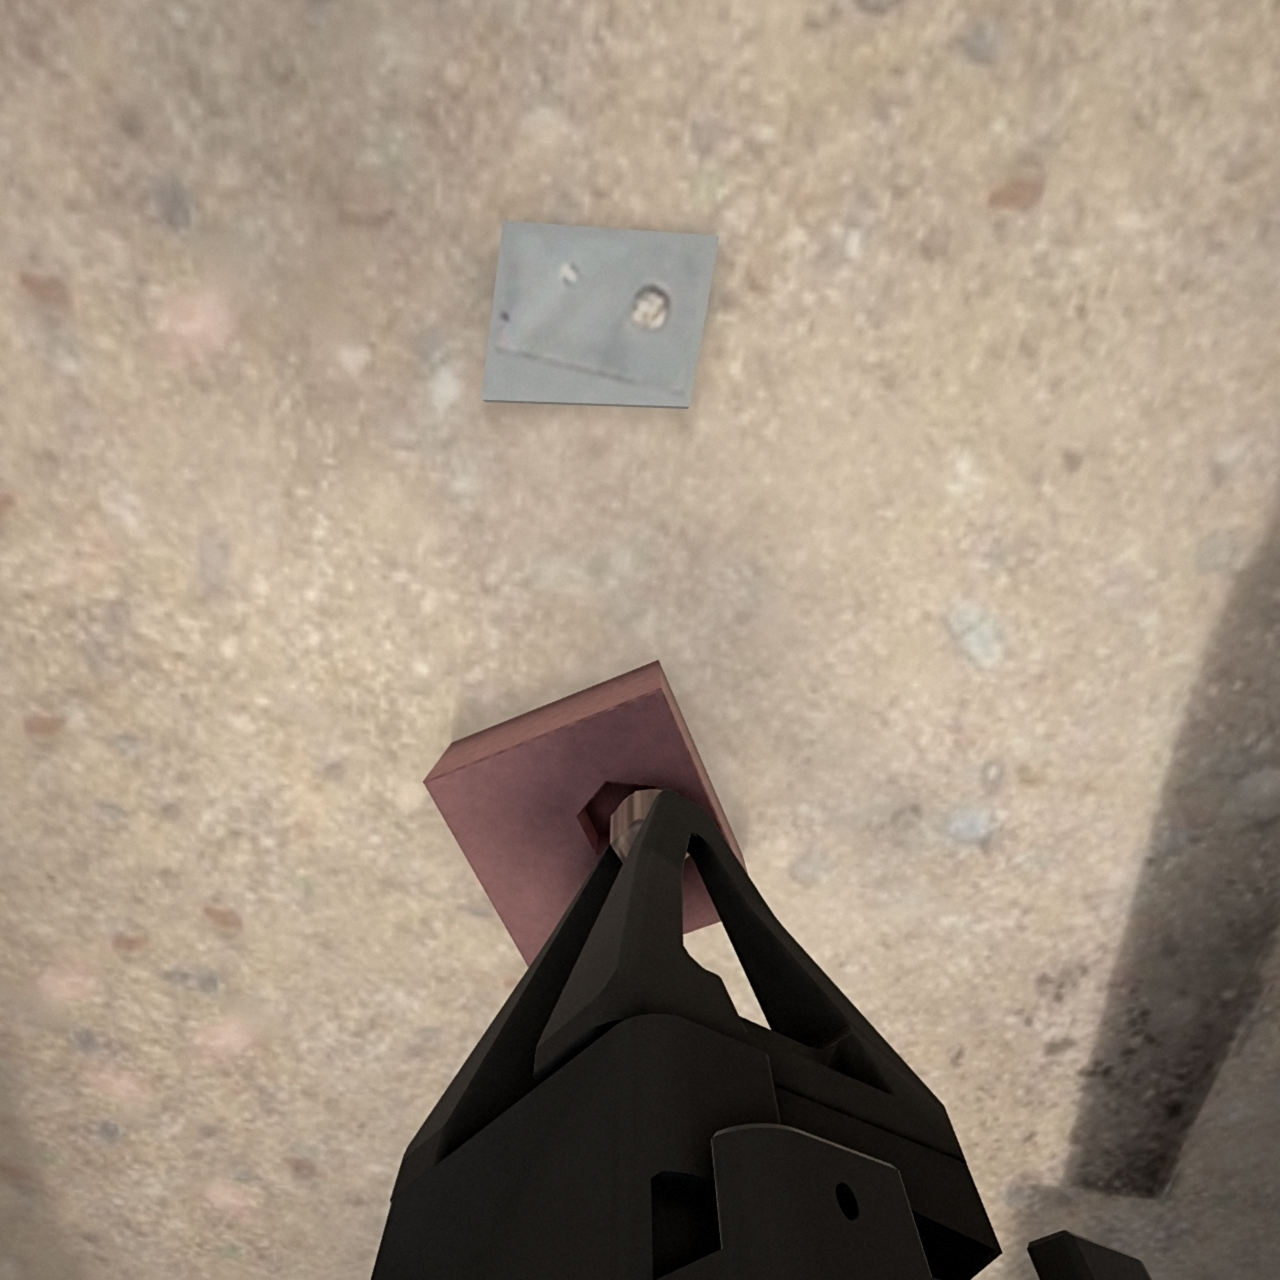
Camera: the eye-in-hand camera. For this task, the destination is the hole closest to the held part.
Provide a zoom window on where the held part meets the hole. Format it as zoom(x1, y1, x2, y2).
zoom(540, 660, 820, 940)
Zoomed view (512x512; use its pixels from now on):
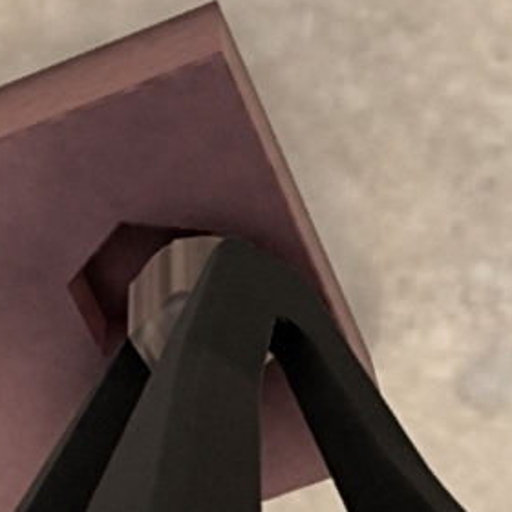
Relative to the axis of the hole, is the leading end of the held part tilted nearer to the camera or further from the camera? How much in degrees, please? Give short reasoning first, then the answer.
If it were straight, the held part would be seen about 31° from end-on
It's seen about 47° from end-on
Its rear end leans 47 - 31 = 16° further from the camera, so its leading end points nearer to the camera
Answer: 16° nearer
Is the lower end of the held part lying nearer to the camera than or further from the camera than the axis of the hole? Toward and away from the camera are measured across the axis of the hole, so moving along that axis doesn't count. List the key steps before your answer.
Leading end at (203, 282), hole at (155, 294)
Gap along the axis ≈ 3.7 mm
Pushed straight in, it lands at (203, 268)
Its miss has a component of 26.0 px nearer to the camera
Scale that way ≈ 5.84 px/mm
Offset = 26.0 / 5.84 = 4.5 mm
Answer: Nearer
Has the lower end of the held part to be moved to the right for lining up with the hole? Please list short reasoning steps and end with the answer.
Leading end at (203, 282), hole at (155, 294)
Gap along the axis ≈ 3.7 mm
Pushed straight in, it lands at (203, 268)
Its miss has a component of 47.8 px to the right
Scale that way ≈ 6.55 px/mm
Offset = 47.8 / 6.55 = 7.3 mm
Answer: No
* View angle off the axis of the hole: 32°
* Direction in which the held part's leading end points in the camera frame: [-0.03, -0.50, 0.87]
